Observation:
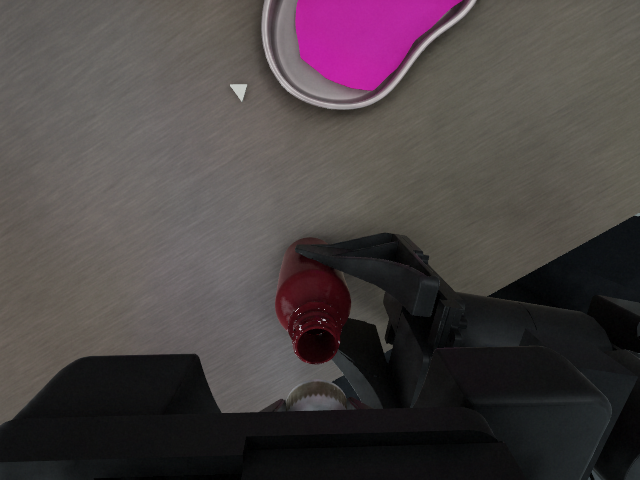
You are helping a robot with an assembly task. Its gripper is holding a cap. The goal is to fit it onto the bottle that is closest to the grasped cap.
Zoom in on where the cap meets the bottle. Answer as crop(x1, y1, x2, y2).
crop(230, 280, 390, 440)
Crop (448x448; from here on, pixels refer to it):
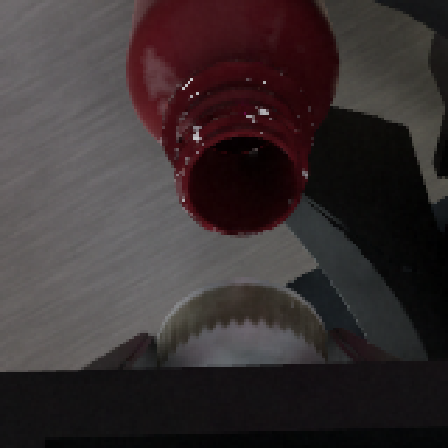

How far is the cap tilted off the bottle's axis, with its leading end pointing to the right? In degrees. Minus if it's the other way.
1

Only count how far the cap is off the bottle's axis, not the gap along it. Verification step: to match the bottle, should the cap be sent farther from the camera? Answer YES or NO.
NO

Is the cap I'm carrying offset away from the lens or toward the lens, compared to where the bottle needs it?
It's offset away from the lens.

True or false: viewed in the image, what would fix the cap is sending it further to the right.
True

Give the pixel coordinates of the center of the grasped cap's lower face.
(241, 352)

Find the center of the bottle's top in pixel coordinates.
(243, 184)

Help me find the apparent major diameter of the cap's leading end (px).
175

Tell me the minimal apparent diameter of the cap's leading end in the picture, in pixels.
147

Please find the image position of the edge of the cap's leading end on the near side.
(236, 277)

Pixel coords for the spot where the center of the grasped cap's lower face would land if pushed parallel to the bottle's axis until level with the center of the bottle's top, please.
(235, 254)

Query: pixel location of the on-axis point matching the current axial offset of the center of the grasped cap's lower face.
(250, 274)
